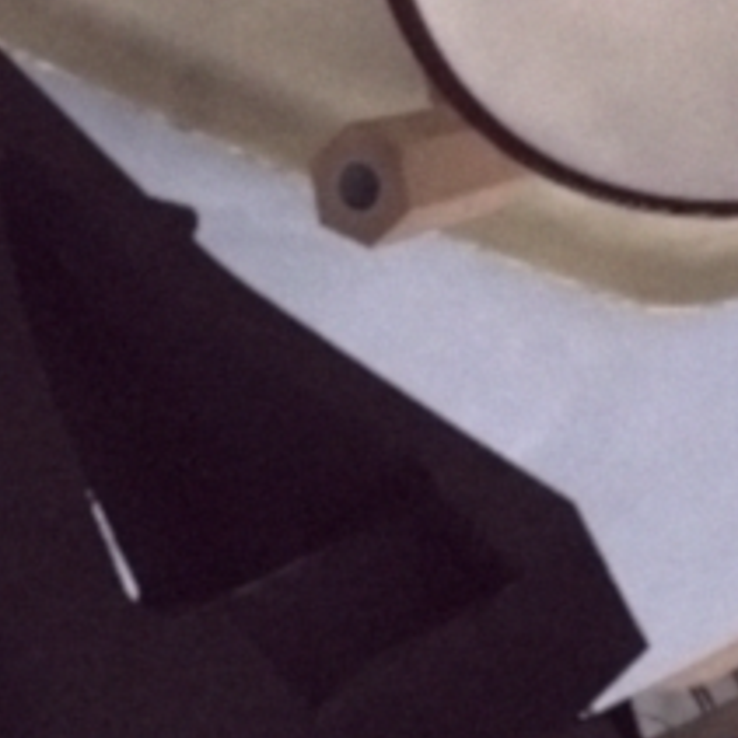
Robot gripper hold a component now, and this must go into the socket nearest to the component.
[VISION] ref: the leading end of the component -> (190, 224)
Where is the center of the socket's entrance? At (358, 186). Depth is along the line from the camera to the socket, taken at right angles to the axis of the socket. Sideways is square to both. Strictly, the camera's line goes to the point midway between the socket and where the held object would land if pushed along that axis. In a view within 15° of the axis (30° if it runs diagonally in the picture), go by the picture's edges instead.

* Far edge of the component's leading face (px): (177, 227)
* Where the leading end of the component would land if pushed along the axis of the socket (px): (358, 186)
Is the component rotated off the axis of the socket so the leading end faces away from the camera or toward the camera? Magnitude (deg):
Can't tell exactly from this view: somewhere between 15 deg toward and 27 deg away. I'd look again from closer, or from another side.
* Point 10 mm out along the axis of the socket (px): (313, 197)
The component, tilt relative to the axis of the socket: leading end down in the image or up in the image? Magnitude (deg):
Can't tell exactly from this view: somewhere between 10 deg down and 52 deg down. I'd look again from closer, or from another side.
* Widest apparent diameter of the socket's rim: 51 px
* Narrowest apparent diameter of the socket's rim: 42 px
